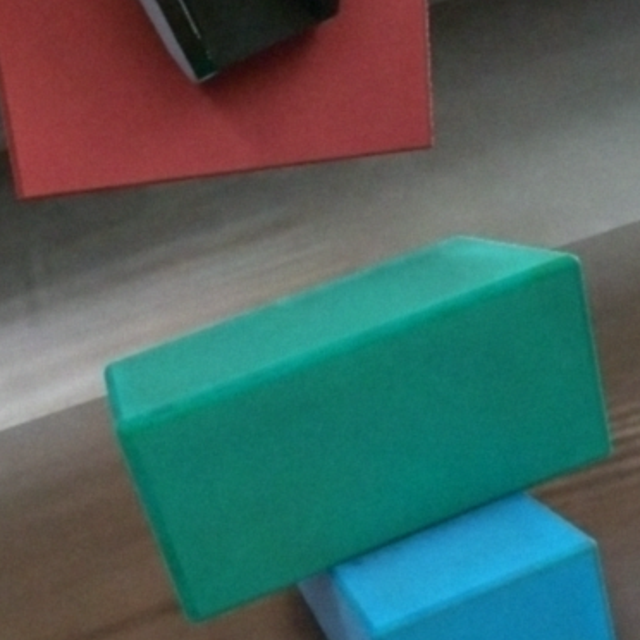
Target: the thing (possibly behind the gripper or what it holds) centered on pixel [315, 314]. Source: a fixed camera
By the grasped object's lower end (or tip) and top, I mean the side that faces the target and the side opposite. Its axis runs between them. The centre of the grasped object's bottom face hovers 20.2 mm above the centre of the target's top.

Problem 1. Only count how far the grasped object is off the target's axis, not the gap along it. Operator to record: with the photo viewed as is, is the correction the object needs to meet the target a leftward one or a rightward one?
Rightward
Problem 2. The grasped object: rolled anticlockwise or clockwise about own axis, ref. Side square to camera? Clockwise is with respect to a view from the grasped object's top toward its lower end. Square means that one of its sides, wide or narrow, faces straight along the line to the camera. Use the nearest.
anticlockwise
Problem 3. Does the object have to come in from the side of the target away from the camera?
Yes
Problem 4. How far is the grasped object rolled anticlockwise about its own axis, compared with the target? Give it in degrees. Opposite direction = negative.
-3
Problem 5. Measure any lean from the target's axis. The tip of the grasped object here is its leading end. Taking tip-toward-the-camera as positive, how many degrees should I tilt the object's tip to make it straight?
-3 degrees
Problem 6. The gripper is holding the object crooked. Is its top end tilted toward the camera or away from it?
away
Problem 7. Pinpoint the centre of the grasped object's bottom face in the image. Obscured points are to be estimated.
[217, 174]
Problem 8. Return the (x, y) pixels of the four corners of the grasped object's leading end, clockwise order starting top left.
[17, 201], [37, 196], [368, 153], [435, 147]
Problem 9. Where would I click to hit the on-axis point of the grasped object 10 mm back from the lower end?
[210, 109]
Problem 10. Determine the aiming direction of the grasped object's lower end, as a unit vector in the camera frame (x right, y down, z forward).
[0.12, 0.96, 0.25]
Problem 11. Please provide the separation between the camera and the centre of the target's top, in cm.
10.1 cm
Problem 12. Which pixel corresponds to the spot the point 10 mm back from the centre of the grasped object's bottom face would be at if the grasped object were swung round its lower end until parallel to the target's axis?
[198, 112]
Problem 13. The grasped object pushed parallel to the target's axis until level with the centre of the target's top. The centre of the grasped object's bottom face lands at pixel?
[253, 290]
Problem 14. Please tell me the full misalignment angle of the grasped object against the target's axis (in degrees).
11°
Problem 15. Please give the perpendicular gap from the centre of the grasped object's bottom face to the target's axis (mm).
26 mm
